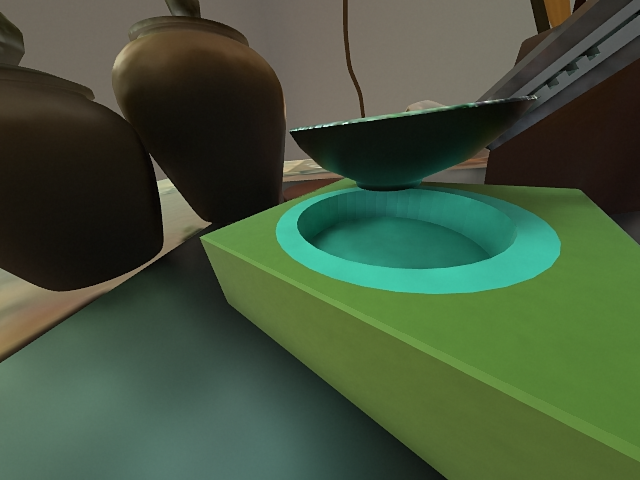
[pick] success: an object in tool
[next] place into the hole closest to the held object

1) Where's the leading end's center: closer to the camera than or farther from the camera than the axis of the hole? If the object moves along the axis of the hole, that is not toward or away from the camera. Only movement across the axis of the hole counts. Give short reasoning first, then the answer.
Leading end at (387, 182), hole at (389, 212)
Gap along the axis ≈ 5.9 mm
Pushed straight in, it lands at (386, 194)
Its miss has a component of 17.6 px farther from the camera
Scale that way ≈ 0.72 px/mm
Offset = 17.6 / 0.72 = 24.4 mm
Answer: Farther
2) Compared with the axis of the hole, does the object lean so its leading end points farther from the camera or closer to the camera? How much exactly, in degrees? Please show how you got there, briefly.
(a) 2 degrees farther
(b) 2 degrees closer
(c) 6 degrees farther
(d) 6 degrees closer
If it were straight, the object would be seen about 77° from end-on
It's seen about 75° from end-on
Its rear end leans 77 - 75 = 2° closer to the camera, so its leading end points farther from the camera
Answer: a
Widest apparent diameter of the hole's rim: 221 px
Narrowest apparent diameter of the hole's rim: 80 px
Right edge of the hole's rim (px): (506, 214)
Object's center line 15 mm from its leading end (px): (389, 148)
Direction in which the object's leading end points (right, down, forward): [0.12, 0.86, 0.50]
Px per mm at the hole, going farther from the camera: 0.9
